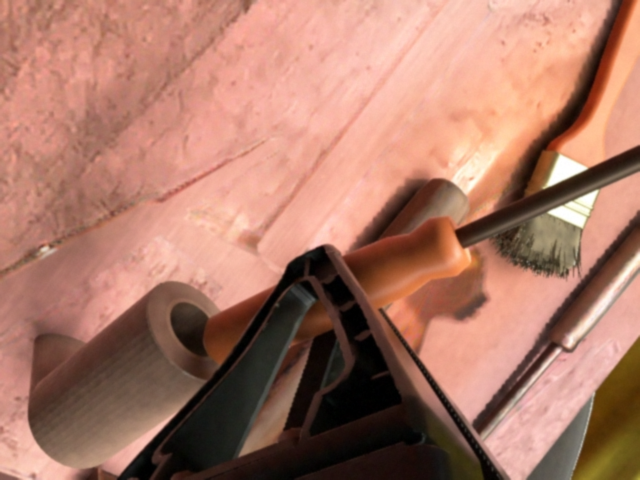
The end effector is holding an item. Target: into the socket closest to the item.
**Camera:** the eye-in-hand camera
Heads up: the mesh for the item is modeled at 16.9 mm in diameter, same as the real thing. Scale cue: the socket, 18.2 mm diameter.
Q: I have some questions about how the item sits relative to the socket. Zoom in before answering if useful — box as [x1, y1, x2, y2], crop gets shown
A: [140, 150, 410, 420]
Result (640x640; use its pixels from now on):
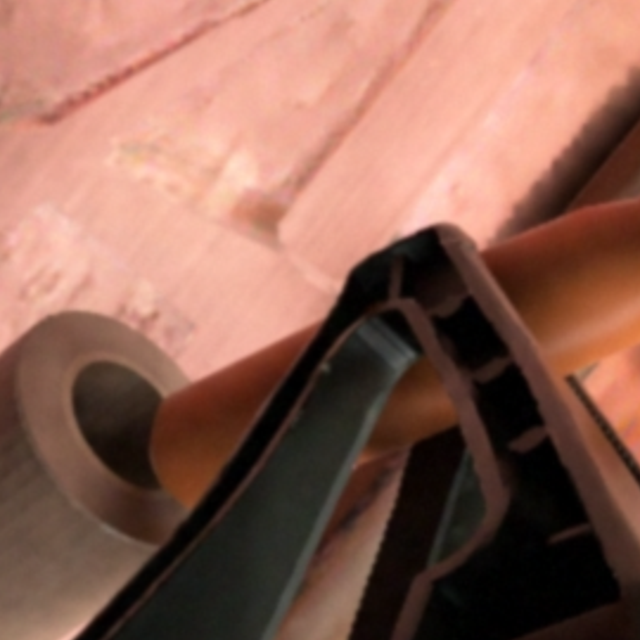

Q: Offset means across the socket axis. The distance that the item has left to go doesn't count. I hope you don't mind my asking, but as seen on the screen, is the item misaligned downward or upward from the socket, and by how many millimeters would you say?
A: Downward, 7.2 mm

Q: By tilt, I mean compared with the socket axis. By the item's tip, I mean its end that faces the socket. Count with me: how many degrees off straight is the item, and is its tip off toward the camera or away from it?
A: 4 degrees, away from the camera.

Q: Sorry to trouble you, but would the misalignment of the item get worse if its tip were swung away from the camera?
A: Yes

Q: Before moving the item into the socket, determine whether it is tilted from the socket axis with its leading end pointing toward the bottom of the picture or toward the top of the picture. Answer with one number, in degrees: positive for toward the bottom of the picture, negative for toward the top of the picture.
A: -10

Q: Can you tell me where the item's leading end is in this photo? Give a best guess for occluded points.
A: [175, 463]

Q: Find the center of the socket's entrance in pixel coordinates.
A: [130, 423]

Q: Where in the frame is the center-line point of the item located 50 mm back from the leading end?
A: [524, 310]

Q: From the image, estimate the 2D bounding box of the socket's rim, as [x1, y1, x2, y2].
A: [71, 360, 185, 489]

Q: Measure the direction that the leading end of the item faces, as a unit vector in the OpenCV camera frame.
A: [-0.82, 0.40, 0.40]

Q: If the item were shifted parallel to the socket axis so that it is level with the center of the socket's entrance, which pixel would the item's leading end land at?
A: [161, 473]

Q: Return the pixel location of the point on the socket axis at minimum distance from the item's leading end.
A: [144, 413]

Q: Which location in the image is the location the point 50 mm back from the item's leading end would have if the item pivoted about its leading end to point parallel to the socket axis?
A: [490, 233]

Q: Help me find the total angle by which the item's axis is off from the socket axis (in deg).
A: 11°
